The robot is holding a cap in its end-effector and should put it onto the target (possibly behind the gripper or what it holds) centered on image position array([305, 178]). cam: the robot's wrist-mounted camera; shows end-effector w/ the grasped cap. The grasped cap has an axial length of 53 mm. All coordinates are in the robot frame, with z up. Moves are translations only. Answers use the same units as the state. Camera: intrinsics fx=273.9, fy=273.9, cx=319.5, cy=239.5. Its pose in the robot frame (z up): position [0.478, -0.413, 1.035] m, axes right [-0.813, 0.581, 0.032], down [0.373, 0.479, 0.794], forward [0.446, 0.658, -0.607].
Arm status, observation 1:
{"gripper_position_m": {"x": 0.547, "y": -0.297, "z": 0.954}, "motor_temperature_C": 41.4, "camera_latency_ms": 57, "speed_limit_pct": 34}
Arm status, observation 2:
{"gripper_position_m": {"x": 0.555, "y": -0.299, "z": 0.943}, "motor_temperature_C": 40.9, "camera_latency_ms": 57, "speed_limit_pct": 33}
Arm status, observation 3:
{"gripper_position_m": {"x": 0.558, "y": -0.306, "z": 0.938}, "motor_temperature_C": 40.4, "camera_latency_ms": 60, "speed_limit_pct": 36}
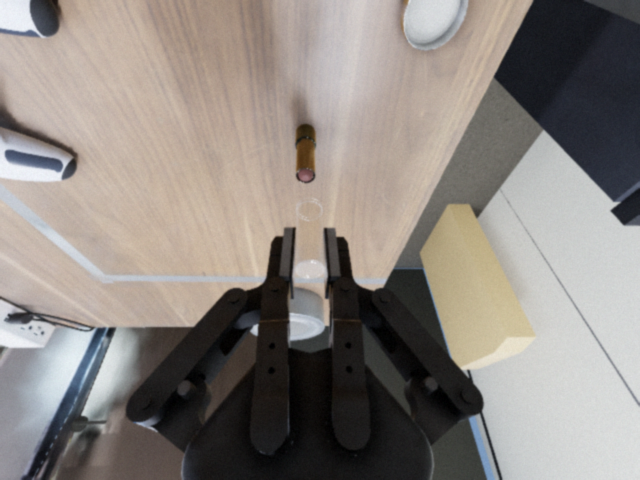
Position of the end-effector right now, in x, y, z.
{"x": 0.558, "y": -0.306, "z": 0.938}
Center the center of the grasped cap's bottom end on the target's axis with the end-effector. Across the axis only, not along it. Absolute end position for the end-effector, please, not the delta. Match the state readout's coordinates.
{"x": 0.560, "y": -0.307, "z": 0.938}
